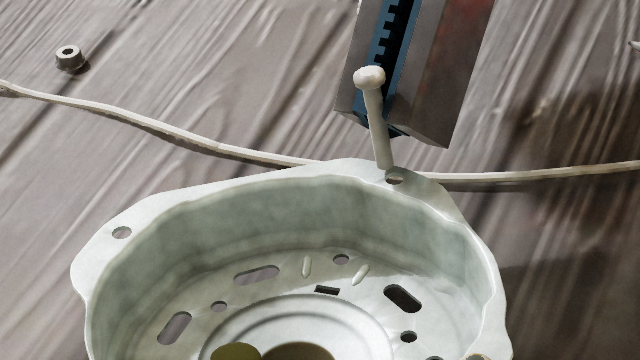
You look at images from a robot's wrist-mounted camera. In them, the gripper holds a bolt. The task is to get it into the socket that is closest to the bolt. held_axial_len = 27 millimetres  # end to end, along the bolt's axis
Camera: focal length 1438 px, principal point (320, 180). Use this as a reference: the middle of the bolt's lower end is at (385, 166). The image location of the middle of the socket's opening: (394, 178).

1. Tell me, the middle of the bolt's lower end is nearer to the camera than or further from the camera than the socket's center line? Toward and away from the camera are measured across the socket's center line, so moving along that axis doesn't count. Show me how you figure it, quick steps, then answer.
Leading end at (385, 166), socket at (394, 178)
Gap along the axis ≈ 1.7 mm
Pushed straight in, it lands at (386, 171)
Its miss has a component of 7.2 px further from the camera
Scale that way ≈ 2.64 px/mm
Offset = 7.2 / 2.64 = 2.7 mm
Answer: Further
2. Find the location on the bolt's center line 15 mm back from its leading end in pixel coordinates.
(376, 115)
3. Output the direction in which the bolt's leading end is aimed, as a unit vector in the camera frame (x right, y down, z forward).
[0.17, 0.78, 0.61]
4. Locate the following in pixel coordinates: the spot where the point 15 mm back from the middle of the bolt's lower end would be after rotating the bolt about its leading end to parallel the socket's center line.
(382, 115)
